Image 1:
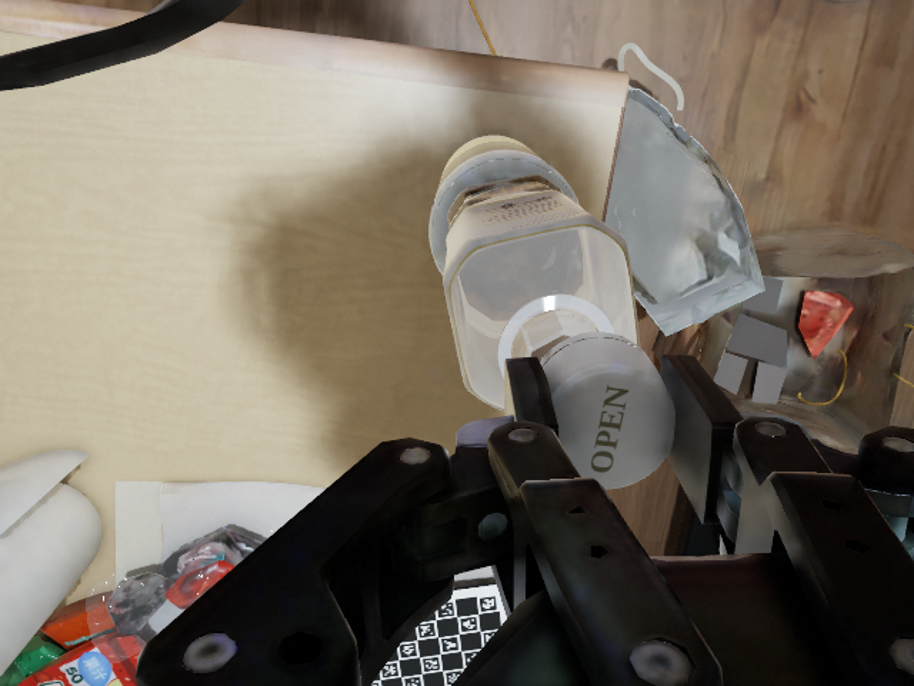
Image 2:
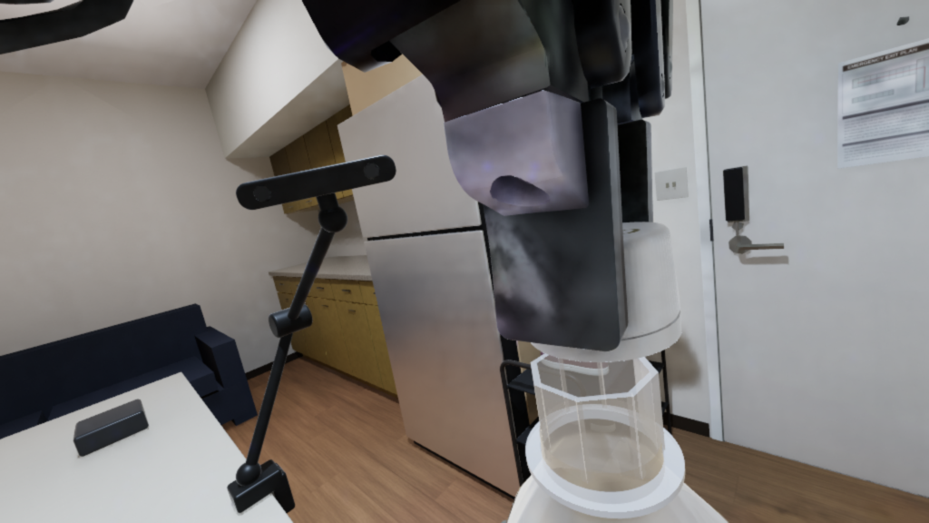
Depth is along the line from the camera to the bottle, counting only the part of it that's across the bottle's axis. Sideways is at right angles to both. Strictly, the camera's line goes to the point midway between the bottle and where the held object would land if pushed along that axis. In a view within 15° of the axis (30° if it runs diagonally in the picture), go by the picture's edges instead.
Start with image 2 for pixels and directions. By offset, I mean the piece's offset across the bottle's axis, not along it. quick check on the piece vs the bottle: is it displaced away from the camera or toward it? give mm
away from the camera, 4.4 mm
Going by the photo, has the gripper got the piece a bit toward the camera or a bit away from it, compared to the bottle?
A bit away from the camera, 4.4 mm.
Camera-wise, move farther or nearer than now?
Nearer
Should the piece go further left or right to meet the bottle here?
left
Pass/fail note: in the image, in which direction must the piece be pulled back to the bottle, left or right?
Left
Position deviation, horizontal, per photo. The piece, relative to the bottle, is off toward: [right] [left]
Right
